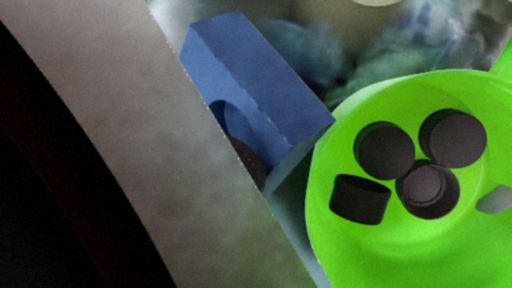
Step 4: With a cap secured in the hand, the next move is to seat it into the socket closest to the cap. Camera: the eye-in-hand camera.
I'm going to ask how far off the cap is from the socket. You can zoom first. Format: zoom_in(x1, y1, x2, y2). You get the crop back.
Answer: zoom_in(110, 60, 330, 280)
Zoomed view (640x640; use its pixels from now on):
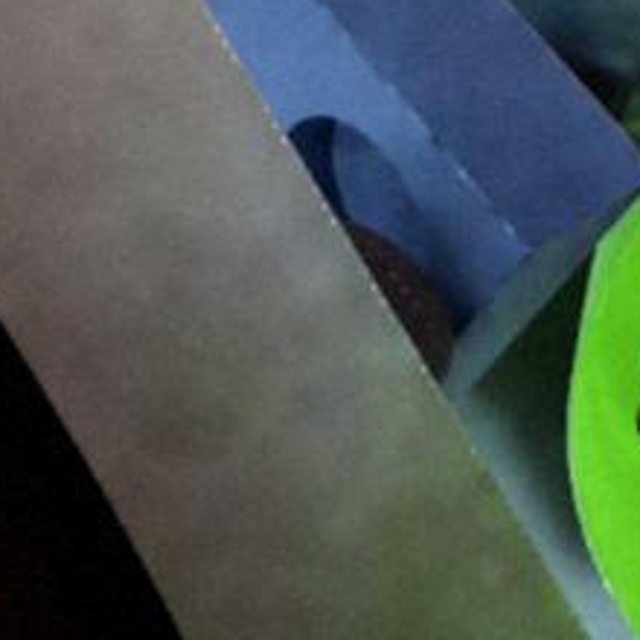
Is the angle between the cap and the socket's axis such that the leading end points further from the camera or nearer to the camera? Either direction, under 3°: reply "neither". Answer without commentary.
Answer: Further
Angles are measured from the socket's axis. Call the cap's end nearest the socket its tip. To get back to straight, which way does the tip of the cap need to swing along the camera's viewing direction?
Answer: Toward the camera
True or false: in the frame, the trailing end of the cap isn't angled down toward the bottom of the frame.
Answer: False
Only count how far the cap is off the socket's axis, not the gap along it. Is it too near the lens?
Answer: Yes
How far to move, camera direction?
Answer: 2.7 mm away from the camera.
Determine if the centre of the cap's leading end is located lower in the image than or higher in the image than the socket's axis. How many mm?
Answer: 13.0 mm lower
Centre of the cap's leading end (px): (357, 313)
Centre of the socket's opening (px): (349, 220)
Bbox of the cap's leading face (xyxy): [265, 215, 455, 405]
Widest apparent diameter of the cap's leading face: 224 px
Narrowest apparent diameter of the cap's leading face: 147 px
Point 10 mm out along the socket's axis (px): (300, 246)
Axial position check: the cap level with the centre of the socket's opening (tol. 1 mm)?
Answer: No
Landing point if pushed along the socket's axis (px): (398, 289)
